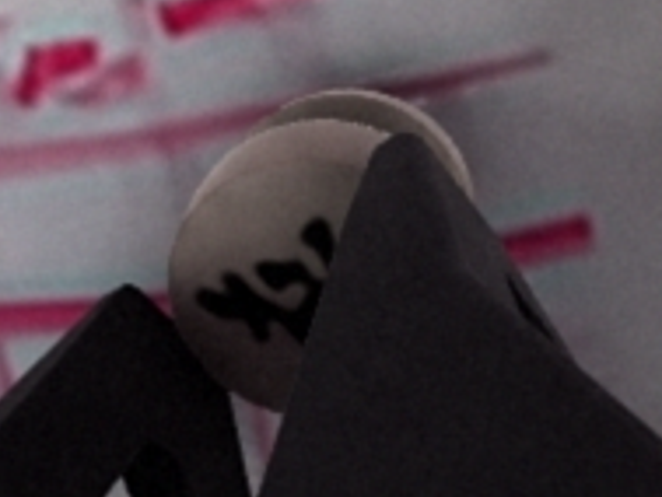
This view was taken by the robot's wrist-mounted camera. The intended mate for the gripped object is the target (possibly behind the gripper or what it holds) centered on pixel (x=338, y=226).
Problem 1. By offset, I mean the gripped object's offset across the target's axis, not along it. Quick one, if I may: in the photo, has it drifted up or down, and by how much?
Down, 1.1 mm

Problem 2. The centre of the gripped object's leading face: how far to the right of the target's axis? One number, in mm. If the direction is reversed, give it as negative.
-0.2

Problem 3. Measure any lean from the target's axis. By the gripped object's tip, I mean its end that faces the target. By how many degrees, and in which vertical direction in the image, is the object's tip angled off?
17° up
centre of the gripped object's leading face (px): (327, 246)
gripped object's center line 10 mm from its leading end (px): (314, 299)
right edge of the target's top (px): (472, 228)
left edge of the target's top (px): (210, 221)
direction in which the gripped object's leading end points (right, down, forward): [0.18, -0.27, 0.95]
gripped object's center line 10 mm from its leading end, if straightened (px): (307, 267)
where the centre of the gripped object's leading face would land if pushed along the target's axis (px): (336, 236)
